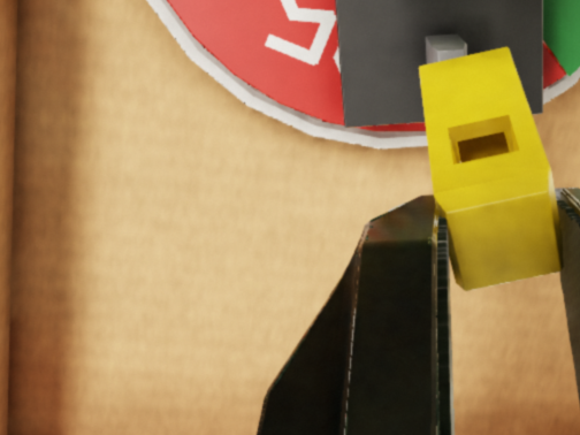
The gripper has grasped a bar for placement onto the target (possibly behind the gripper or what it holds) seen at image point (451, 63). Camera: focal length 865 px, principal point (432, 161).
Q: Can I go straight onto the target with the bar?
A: No. Swing the bar's tail end 3.3° right and 13.2° up in the image, pivoting on its leading end. Twist it 10.9° clockwise, as seen from its tail end. Then guide it straight on.

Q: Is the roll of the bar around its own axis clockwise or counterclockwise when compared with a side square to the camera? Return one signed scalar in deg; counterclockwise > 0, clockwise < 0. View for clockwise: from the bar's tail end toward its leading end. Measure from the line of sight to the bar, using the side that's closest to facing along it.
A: -0.8

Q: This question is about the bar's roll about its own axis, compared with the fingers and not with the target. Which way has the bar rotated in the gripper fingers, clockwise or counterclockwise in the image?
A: Counterclockwise

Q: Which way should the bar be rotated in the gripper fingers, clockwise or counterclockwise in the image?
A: Clockwise
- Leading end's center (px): (471, 95)
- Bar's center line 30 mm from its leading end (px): (495, 202)
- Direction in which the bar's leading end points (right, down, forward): [-0.06, -0.51, 0.86]

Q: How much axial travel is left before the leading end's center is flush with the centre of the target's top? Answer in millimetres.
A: Can't tell exactly from nearly end-on: about 13 to 30 mm. A look from the side would settle it.
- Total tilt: 13.6°
